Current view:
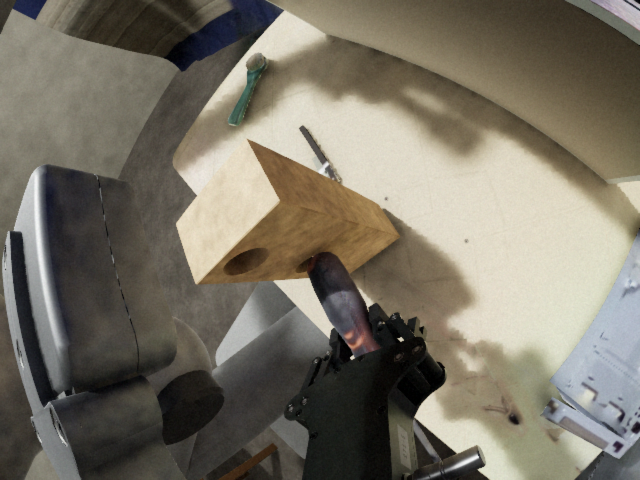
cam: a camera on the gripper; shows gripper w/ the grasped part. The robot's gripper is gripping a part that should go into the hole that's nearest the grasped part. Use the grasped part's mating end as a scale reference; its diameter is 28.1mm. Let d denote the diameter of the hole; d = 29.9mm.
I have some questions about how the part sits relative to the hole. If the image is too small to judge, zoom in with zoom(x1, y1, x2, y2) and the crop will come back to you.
zoom(240, 190, 420, 370)
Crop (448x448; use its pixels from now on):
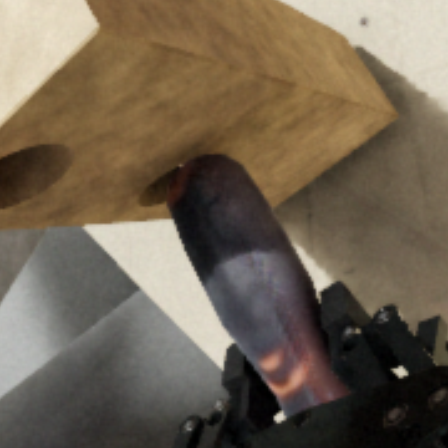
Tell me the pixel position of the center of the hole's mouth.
(180, 181)
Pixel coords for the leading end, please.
(192, 163)
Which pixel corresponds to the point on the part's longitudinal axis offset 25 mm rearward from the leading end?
(232, 235)
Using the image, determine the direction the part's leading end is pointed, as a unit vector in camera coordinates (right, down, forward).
[-0.46, -0.81, 0.36]
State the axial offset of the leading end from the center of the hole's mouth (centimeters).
0.09
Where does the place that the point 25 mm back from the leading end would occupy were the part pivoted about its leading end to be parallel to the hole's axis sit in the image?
(232, 234)
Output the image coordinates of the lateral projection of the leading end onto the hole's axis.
(181, 184)
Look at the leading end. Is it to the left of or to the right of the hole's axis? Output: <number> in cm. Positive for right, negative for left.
0.60
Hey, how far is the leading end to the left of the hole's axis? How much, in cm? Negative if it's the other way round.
-0.60
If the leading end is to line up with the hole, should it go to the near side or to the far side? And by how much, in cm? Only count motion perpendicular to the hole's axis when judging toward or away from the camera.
Can't tell exactly from this view: probably between 0.40 cm to the far side and 1.60 cm to the far side. A closer look or another angle would help.
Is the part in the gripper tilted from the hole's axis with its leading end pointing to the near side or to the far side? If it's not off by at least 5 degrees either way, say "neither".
neither
